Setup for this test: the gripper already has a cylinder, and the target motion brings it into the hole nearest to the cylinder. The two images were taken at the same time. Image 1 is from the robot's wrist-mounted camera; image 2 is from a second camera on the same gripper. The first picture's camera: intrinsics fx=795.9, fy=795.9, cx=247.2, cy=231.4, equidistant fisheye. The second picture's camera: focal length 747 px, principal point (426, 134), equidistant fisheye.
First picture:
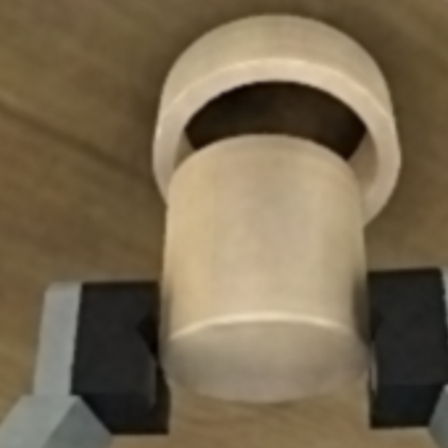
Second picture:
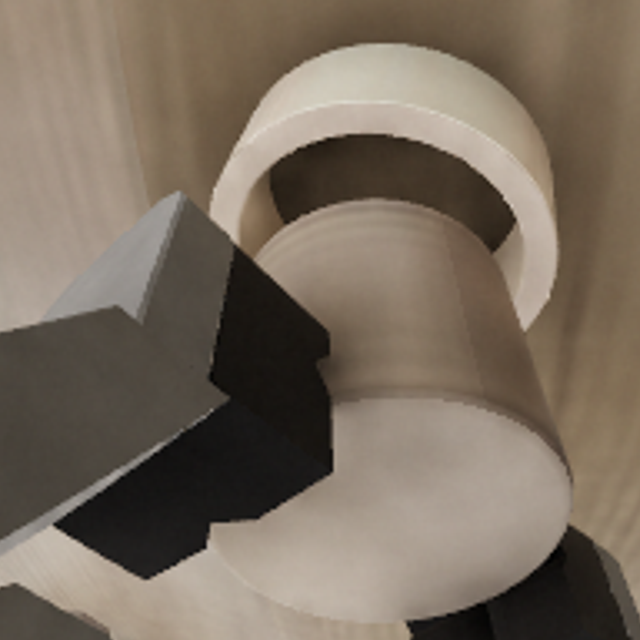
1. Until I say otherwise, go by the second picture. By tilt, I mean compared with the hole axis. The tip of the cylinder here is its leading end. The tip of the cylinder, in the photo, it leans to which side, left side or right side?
left

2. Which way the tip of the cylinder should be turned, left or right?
It should be turned to the right.

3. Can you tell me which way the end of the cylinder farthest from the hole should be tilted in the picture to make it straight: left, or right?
Left

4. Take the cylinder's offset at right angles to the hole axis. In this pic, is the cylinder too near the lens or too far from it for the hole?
Too far

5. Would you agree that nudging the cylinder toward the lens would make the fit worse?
No

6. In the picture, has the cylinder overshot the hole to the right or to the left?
It has overshot to the right.

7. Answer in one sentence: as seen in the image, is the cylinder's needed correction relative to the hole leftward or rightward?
Its needed correction is leftward.

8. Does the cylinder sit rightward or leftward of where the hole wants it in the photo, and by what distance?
Rightward, 0.8 mm

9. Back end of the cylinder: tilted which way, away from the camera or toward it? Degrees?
Toward the camera, 10°
